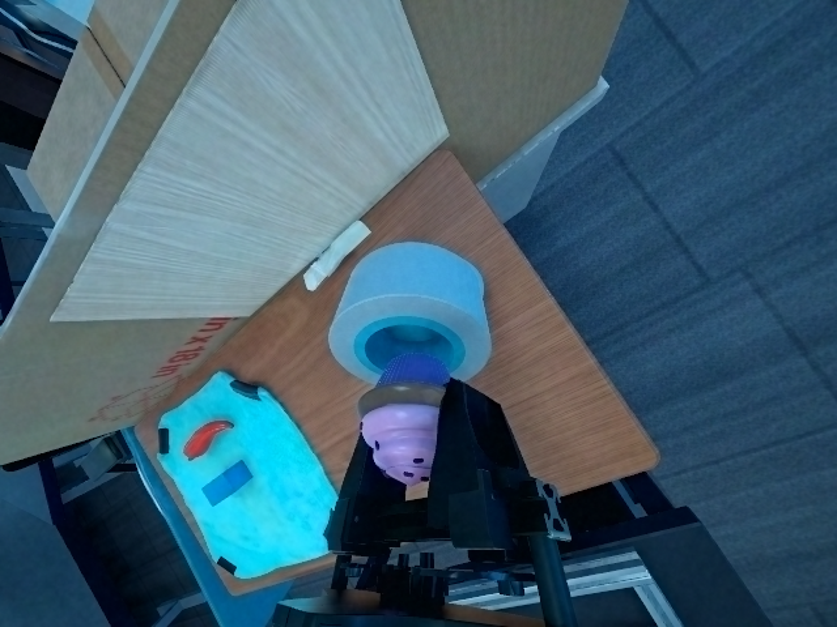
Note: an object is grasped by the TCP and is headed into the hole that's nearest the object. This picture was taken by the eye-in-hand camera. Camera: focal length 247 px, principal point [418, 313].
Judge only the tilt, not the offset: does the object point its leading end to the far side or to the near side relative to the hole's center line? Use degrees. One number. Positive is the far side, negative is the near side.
+1
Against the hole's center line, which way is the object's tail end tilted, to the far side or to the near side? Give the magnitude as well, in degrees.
near side, 1°
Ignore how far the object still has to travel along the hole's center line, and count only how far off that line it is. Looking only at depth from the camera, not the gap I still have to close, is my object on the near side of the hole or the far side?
It's on the near side.
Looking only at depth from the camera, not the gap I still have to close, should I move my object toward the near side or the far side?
Toward the far side.
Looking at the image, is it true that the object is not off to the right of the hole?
No
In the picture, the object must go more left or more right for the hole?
More left
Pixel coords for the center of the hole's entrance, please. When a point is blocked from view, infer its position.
[409, 354]
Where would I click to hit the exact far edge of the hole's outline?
[408, 377]
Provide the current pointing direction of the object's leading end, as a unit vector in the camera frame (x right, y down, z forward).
[0.04, -0.70, 0.71]
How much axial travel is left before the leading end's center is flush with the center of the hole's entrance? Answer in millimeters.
16.1 mm
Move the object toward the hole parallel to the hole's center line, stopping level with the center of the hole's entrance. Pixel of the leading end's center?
[418, 344]
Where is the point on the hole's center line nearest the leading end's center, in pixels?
[407, 378]
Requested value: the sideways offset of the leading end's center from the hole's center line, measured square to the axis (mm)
11.6 mm
